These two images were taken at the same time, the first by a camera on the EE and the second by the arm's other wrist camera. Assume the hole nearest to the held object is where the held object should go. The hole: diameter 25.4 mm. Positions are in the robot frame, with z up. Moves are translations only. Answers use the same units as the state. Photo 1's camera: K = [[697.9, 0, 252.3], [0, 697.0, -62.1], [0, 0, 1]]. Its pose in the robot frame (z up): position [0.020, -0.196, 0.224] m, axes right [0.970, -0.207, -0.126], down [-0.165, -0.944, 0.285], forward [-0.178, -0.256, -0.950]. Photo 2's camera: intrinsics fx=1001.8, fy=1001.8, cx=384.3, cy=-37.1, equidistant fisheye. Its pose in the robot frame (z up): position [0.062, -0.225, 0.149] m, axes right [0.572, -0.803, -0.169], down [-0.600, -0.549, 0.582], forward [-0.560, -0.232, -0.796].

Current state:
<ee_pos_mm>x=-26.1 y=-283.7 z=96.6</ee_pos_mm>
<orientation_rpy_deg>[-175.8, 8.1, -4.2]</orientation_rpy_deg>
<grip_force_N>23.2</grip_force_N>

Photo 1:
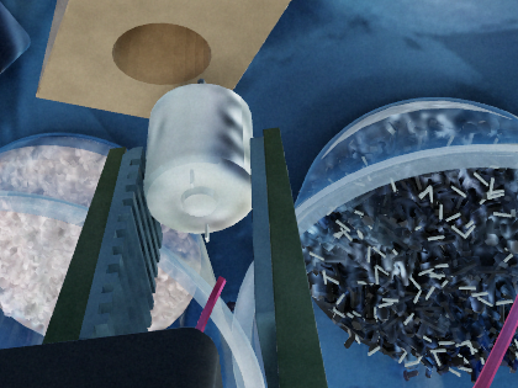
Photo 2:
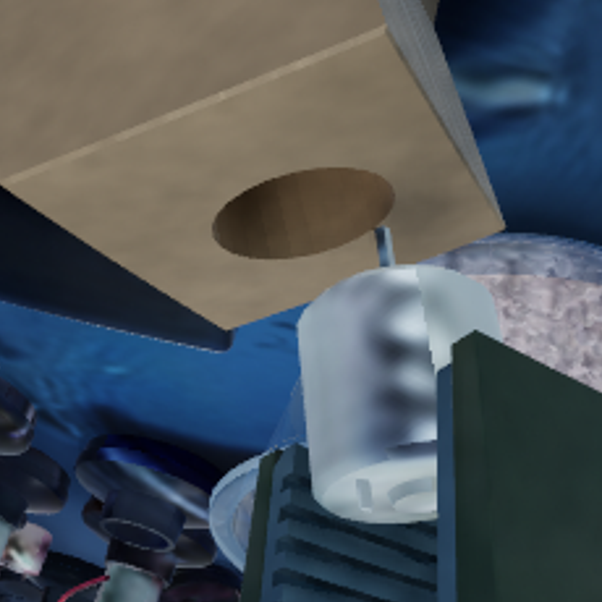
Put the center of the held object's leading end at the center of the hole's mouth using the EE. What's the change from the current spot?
x=-9.5 y=7.0 z=-3.3
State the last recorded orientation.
[-175.8, 8.1, -4.2]
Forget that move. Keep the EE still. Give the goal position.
x=-26.1 y=-283.7 z=96.6
